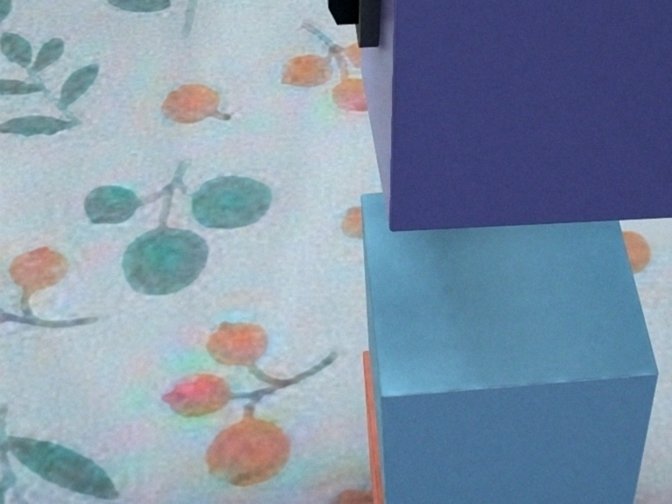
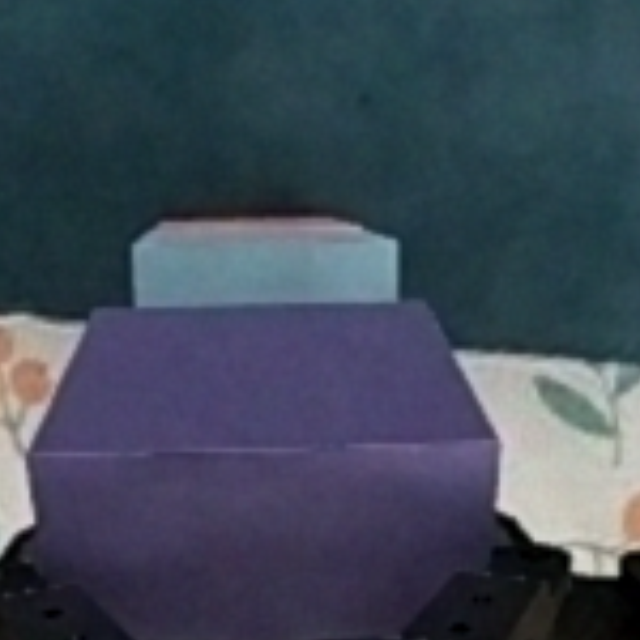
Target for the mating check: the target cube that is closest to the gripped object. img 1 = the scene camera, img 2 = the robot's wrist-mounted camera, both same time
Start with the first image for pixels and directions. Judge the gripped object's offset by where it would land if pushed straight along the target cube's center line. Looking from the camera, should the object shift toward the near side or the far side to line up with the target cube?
Near side
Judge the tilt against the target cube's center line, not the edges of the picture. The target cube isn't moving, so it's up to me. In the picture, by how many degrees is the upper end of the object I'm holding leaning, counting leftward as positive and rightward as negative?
-1.6°
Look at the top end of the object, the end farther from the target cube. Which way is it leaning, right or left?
Right
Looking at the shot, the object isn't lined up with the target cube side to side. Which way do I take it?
Left
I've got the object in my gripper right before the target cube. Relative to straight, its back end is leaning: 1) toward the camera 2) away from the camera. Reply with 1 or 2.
2
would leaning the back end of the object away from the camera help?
no
